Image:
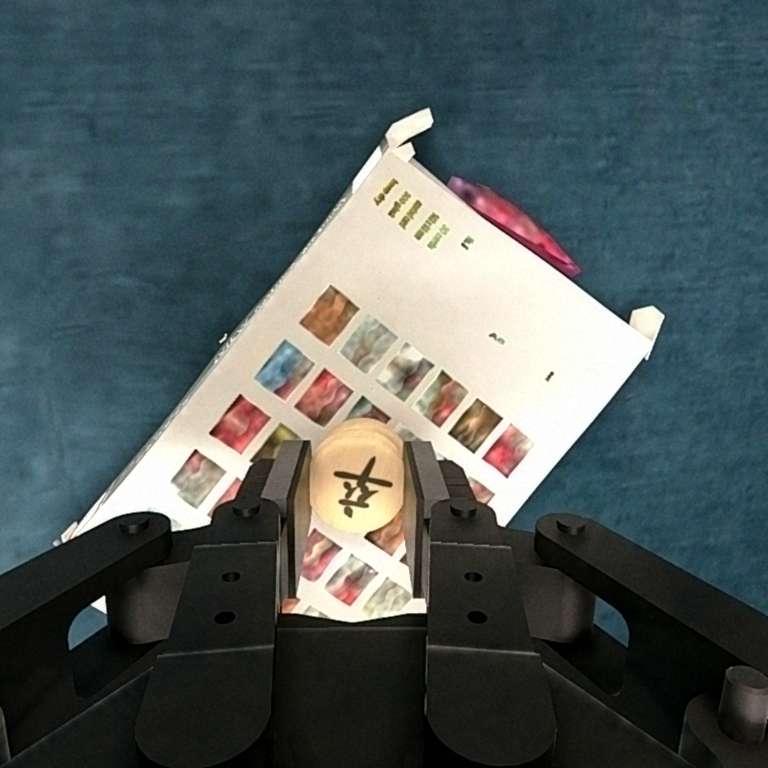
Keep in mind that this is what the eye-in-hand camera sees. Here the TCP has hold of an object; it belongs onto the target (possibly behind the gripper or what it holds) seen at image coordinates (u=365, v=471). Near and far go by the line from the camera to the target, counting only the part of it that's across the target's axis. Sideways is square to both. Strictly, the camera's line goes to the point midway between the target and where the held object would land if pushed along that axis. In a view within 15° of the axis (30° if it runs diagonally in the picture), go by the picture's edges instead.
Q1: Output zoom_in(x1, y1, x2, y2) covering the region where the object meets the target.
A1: zoom_in(250, 390, 460, 600)
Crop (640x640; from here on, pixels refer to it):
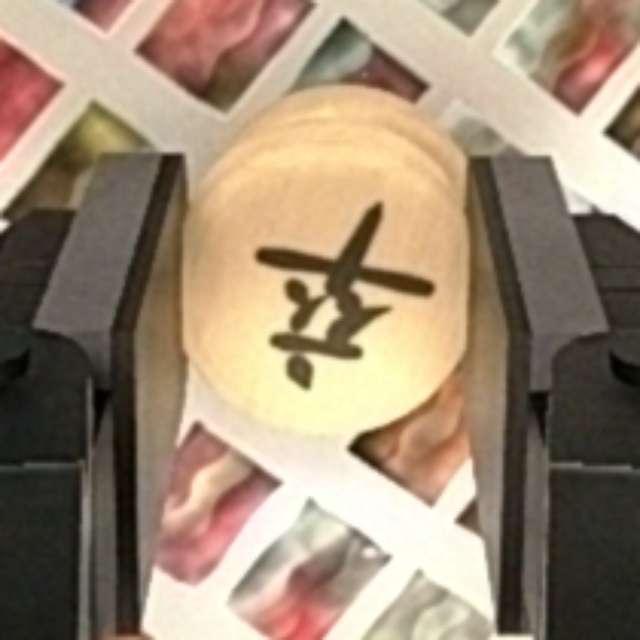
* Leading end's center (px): [326, 255]
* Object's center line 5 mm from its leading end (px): [325, 274]
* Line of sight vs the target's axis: 19°
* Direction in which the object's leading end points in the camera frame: [-0.03, -0.18, 0.98]
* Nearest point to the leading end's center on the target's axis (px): [353, 253]
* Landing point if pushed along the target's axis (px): [323, 249]
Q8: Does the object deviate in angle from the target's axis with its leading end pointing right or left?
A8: Right
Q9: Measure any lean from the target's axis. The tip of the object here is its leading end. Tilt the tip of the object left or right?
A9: Left
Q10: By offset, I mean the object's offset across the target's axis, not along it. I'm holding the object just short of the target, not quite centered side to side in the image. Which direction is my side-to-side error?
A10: Leftward.
